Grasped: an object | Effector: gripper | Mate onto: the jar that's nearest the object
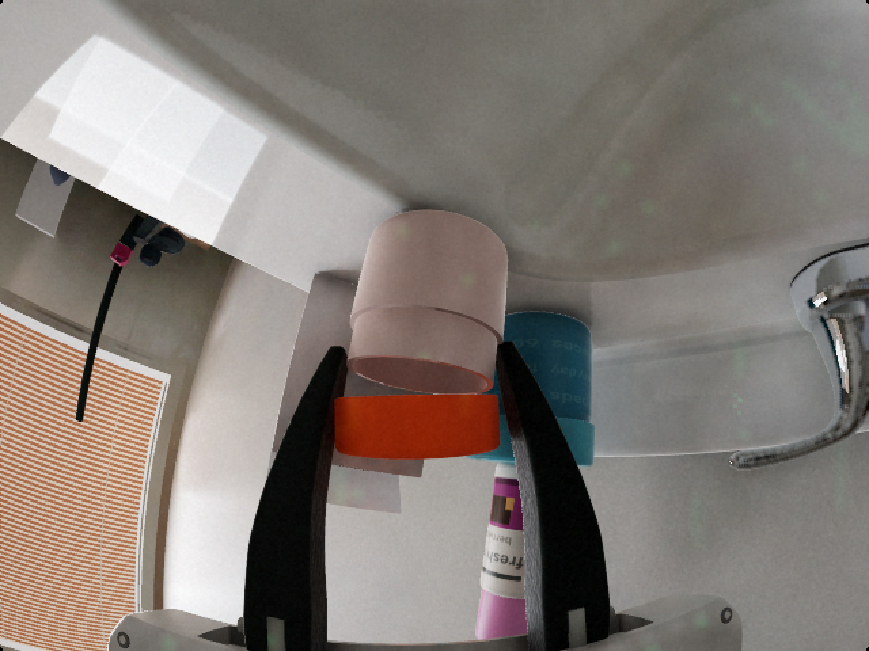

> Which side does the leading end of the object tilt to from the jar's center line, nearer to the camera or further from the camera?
Nearer
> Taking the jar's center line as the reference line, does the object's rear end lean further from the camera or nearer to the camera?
Further
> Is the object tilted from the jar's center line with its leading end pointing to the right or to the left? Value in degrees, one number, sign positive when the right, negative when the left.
-10
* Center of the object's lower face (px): [416, 398]
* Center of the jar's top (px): [419, 378]
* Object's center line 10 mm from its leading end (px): [417, 428]
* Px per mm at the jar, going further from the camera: 0.6
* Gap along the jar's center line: 7.0 mm
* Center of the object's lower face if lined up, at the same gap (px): [416, 398]
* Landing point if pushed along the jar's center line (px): [419, 378]
